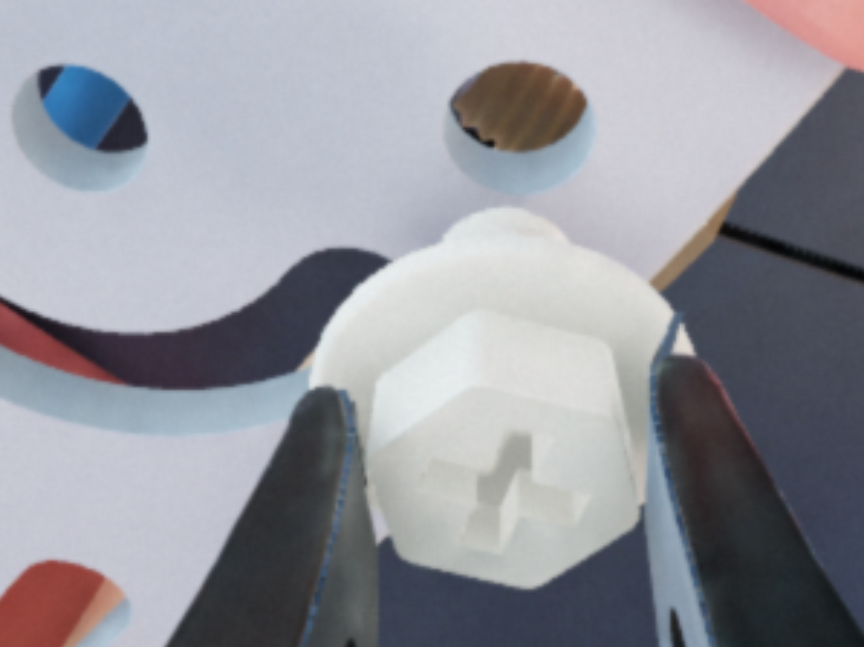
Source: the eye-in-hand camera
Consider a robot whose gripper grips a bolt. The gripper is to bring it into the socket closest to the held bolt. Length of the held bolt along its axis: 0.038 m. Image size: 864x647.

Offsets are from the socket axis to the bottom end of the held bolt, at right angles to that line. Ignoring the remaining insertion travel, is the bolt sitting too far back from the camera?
Yes.

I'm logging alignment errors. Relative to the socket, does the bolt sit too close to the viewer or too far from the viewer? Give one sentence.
It sits too far from the viewer.

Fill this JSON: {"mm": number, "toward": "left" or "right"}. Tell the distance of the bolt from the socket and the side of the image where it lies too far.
{"mm": 1.6, "toward": "left"}

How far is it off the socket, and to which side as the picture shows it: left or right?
1.6 mm to the left

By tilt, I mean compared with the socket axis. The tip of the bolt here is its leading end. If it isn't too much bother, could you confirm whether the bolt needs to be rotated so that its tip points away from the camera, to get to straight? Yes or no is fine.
No
